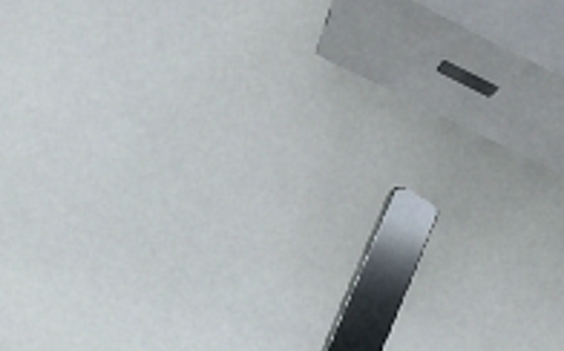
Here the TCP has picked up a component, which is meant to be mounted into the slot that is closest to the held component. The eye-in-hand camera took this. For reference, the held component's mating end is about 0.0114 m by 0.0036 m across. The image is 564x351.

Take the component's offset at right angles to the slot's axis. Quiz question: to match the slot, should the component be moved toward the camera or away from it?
Away from it

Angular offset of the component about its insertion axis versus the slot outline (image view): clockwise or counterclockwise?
clockwise

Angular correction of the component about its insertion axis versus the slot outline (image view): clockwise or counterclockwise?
counterclockwise

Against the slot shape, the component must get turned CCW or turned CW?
CCW
